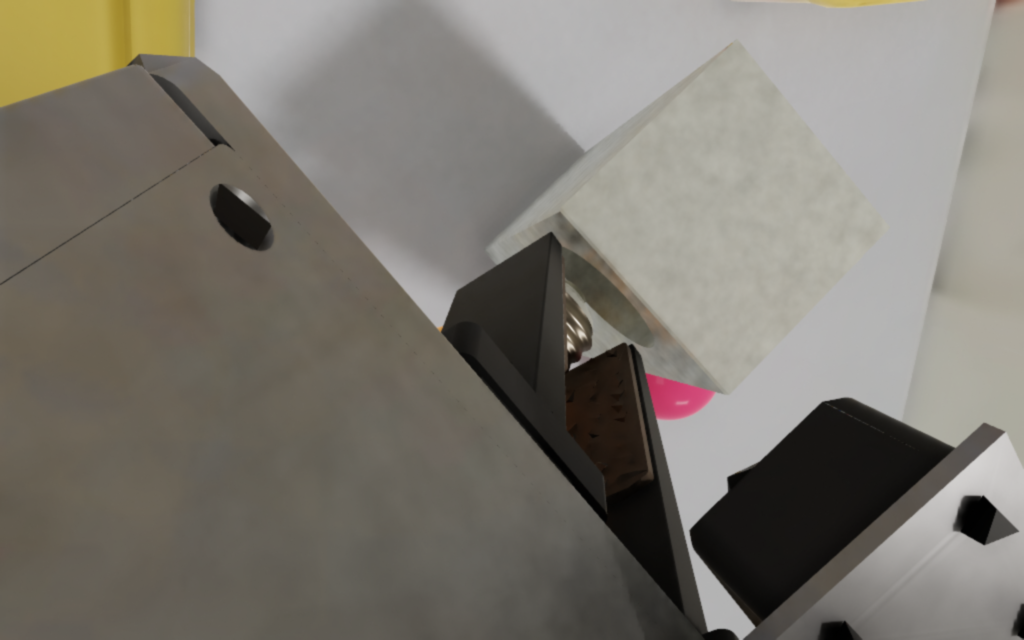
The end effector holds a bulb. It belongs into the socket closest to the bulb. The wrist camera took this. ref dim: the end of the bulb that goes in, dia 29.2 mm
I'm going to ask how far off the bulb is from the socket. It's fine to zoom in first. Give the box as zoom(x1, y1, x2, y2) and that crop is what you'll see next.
zoom(480, 200, 700, 420)
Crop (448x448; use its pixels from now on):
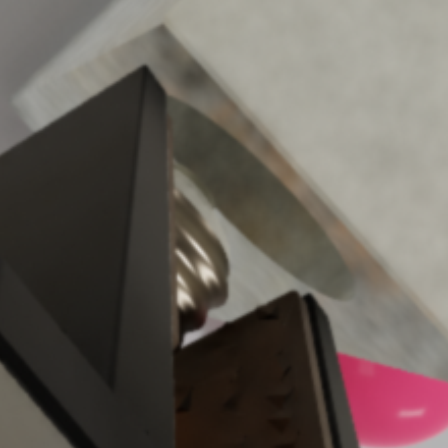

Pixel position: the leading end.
(196, 182)

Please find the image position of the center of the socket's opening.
(247, 198)

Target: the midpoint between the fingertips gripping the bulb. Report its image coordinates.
(143, 257)

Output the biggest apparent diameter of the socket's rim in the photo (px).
288 px

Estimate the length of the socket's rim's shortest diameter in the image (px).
65 px

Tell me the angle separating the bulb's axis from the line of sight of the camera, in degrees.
71 degrees

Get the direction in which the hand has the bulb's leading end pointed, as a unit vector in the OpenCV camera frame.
[0.70, -0.68, 0.23]

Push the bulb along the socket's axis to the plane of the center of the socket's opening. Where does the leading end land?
(214, 164)

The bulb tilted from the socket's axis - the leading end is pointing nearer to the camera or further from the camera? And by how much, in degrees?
Further, 7 degrees
